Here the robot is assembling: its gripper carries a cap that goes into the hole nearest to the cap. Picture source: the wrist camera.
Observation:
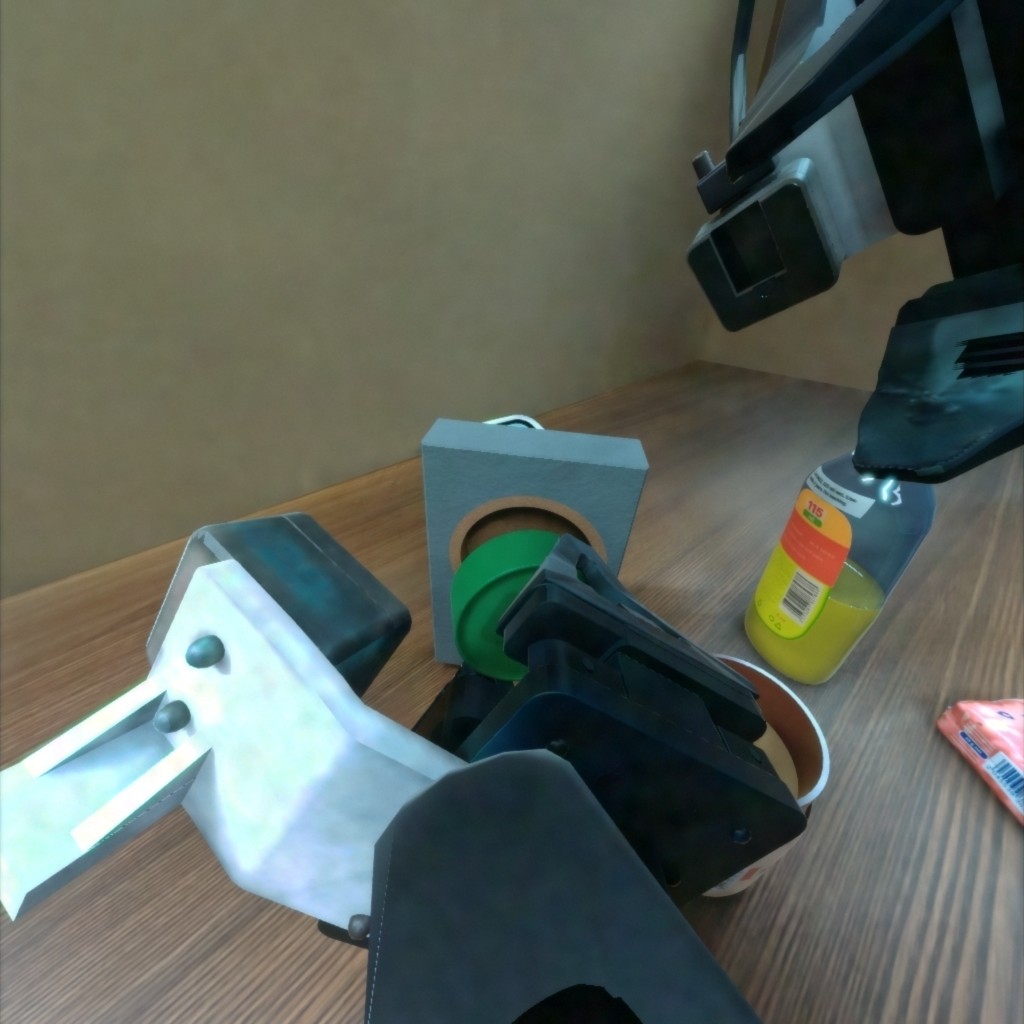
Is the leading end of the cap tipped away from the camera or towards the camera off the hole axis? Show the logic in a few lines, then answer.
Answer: Leading end at (522, 590)
10 mm back along its center line: (526, 605)
If it were straight, that would be at (520, 606)
The difference has a component of 1.6 px towards the camera
At about 1.57 px/mm, that's 1.6 / 1.57 = 1.0 mm
Its rear end leans asin(1.0 / 10) = 6° that way, so its leading end points away from the camera
So: Away

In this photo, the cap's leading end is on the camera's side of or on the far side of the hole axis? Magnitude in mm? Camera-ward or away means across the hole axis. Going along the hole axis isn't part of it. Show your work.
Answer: Leading end at (522, 590), hole at (526, 563)
Gap along the axis ≈ 19.7 mm
Pushed straight in, it lands at (526, 563)
Its miss has a component of 0.3 px away from the camera
Scale that way ≈ 1.5 px/mm
Offset = 0.3 / 1.5 = 0.2 mm
So: Far side, 0.2 mm

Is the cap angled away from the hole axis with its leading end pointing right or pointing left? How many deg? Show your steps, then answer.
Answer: Leading end at (522, 590)
10 mm back along its center line: (526, 605)
If it were straight, that would be at (520, 606)
The difference has a component of 6.2 px right
At about 2.24 px/mm, that's 6.2 / 2.24 = 2.8 mm
Its rear end leans asin(2.8 / 10) = 16° that way, so its leading end points left
So: Left, 16°

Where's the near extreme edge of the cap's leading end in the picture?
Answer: (528, 529)

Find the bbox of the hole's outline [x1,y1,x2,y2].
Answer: [460, 506, 594, 610]

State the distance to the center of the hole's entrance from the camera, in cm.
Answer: 20.9 cm

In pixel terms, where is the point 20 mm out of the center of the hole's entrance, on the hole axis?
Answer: (522, 591)

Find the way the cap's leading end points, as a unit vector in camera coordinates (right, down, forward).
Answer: [-0.17, -0.48, 0.86]

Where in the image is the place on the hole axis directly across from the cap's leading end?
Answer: (522, 590)

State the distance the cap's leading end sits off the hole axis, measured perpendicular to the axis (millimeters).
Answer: 0.2 mm
